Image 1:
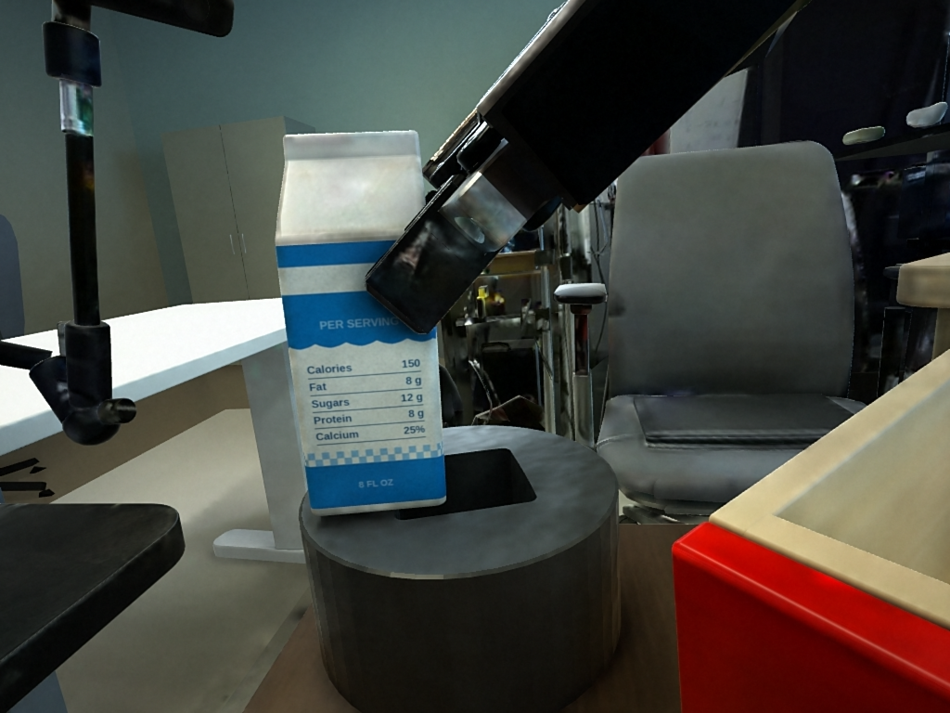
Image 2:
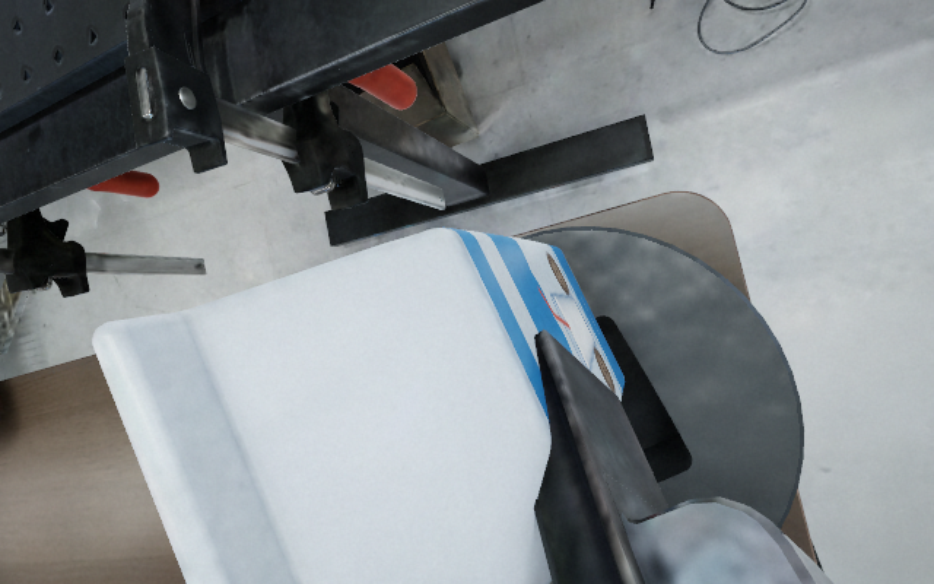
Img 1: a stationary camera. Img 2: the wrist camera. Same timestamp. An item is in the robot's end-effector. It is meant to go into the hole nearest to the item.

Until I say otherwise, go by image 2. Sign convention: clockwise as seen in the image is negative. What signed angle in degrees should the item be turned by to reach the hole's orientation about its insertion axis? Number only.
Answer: 4
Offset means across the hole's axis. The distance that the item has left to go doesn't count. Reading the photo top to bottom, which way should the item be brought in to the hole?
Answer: Toward the bottom
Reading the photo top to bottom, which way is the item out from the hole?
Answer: Toward the top
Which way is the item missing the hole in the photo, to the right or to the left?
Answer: It's missing it to the left.
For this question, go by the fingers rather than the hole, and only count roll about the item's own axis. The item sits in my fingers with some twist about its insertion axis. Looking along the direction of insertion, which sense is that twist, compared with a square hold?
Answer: Clockwise
